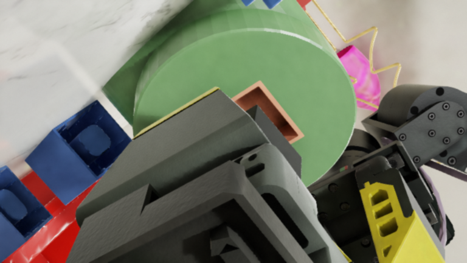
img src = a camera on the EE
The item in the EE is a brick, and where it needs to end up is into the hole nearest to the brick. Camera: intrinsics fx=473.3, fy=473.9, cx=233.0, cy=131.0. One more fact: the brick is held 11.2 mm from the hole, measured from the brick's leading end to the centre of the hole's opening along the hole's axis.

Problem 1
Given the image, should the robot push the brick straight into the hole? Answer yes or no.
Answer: No. Swing the brick's rear end 13 deg right and 7 deg away from the camera, pivoting on its leading end. Roll it 4 deg clockwise, as seen from its rear end. Then push it straight in.
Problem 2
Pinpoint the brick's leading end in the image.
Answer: (249, 148)
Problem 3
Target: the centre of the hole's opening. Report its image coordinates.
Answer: (247, 131)
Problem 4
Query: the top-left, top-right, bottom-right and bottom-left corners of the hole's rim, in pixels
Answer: (192, 127), (258, 86), (298, 135), (237, 171)
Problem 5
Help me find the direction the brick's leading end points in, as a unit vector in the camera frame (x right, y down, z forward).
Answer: [0.14, -0.56, 0.82]
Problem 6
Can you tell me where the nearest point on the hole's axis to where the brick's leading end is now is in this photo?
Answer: (250, 148)
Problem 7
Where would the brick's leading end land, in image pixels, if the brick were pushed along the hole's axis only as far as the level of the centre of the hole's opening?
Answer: (246, 132)
